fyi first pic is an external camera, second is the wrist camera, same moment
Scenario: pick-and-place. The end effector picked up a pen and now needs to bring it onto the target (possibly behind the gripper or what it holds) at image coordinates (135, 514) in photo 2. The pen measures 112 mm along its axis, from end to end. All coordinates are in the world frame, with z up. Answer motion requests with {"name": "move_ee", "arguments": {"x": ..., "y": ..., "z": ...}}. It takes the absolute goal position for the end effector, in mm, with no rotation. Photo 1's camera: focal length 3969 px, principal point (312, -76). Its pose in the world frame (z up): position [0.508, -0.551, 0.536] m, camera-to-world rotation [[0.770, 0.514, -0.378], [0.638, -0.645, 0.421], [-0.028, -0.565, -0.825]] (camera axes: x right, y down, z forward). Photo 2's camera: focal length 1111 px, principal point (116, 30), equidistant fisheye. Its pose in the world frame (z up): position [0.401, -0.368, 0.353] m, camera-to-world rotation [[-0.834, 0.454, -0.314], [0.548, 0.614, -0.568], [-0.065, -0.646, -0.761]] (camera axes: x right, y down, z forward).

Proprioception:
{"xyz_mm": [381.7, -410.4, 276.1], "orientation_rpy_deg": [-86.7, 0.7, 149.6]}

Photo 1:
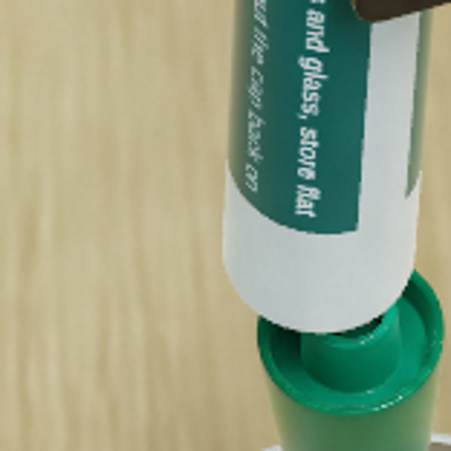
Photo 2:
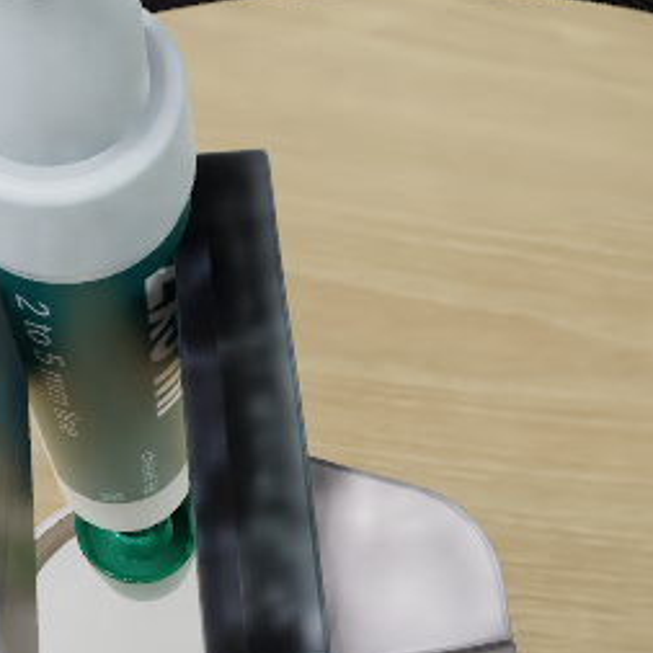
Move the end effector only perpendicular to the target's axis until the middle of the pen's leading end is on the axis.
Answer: {"name": "move_ee", "arguments": {"x": 382.7, "y": -407.4, "z": 276.1}}
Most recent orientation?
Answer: [-86.7, 0.7, 149.6]
